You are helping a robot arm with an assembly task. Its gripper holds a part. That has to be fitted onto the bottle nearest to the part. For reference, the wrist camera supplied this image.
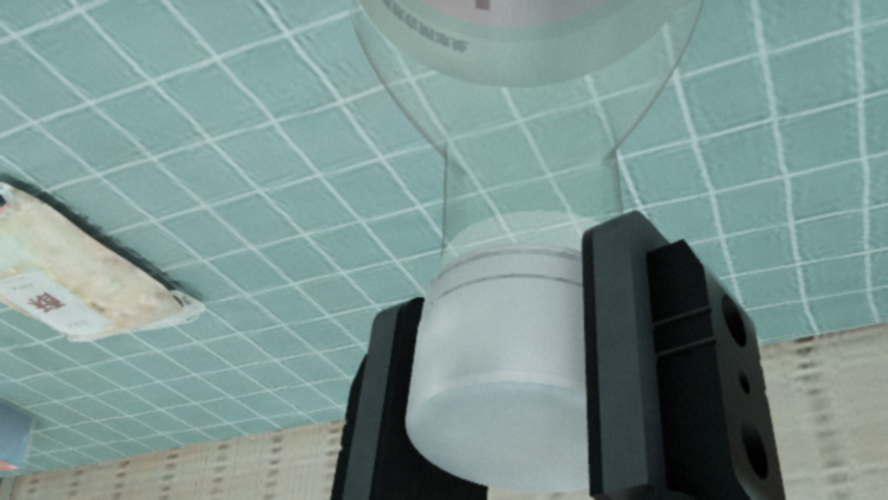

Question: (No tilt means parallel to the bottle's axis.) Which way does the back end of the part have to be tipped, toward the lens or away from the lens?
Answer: Away from the lens

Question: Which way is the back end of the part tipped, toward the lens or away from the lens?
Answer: Toward the lens

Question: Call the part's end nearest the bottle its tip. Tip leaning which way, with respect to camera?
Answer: Away from the camera.

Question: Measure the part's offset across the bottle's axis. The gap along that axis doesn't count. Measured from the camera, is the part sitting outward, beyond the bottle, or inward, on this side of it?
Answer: Outward

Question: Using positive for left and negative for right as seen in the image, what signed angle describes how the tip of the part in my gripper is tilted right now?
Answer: -4.4°

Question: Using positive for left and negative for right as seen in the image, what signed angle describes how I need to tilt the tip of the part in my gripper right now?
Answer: 4.4°
